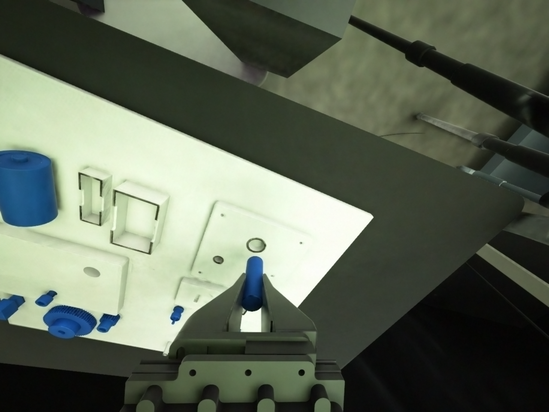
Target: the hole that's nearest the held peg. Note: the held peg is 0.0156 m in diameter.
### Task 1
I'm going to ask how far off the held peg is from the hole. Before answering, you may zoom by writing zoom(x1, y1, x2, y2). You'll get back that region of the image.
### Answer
zoom(210, 220, 320, 330)
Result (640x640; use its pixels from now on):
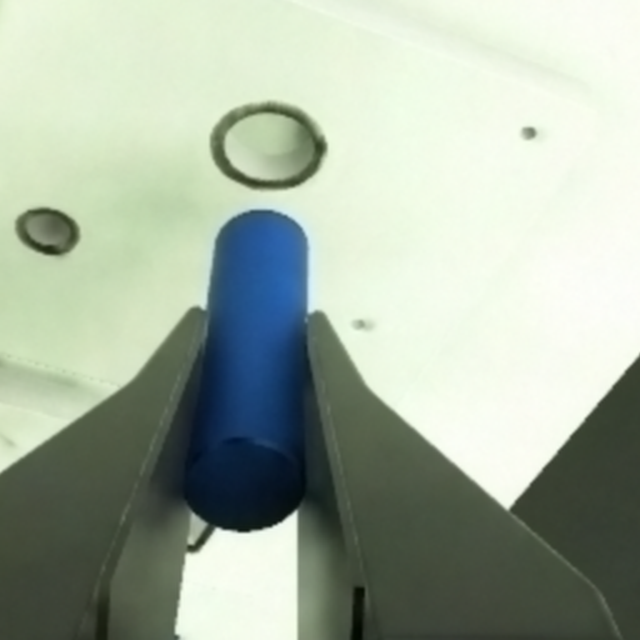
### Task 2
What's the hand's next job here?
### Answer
Swing the held peg's tail end 10.1° away from the viewer, pivoting on its leading end. Shift the held peg 4.8 mm away from the viewer. Then push it straight in.
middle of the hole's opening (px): (269, 148)
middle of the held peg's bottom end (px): (261, 247)
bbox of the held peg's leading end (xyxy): [214, 207, 308, 286]
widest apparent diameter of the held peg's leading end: 95 px
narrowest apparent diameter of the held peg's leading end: 79 px
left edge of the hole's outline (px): (223, 145)
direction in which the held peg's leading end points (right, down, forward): [-0.05, -0.35, 0.94]
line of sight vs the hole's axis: 41.8°
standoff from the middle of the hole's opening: 29.6 mm
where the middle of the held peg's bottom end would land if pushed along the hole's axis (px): (272, 129)
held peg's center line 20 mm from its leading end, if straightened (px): (253, 347)
